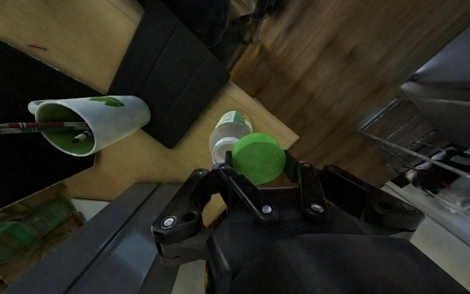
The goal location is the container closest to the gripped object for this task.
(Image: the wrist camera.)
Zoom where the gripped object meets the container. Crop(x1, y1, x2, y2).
crop(160, 30, 340, 210)
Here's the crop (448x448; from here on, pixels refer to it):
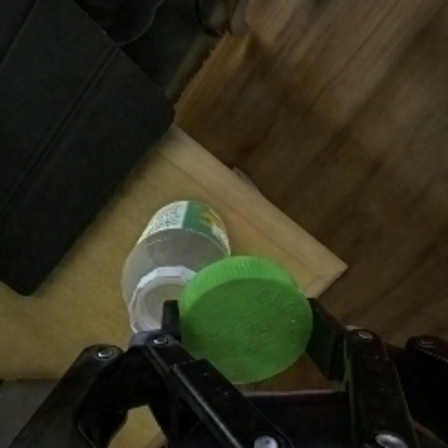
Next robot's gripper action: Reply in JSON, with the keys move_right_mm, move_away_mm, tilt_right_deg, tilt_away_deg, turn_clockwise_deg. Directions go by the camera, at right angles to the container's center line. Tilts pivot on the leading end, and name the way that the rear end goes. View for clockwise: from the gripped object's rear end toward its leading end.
{"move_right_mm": -34.8, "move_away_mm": 22.5, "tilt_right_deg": -6, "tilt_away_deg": -7, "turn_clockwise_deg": 0}
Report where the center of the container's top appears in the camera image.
x=172, y=316
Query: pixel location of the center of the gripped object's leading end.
x=238, y=311
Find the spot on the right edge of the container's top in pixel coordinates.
x=217, y=318
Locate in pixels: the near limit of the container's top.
x=172, y=274
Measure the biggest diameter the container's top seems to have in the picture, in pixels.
89
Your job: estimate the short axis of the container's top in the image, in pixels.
77
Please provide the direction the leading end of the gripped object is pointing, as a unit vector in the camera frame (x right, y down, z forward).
[-0.05, -0.53, 0.85]
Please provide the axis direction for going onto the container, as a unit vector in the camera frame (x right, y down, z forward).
[0.06, -0.42, 0.90]
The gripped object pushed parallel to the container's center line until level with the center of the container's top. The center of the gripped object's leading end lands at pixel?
x=234, y=283
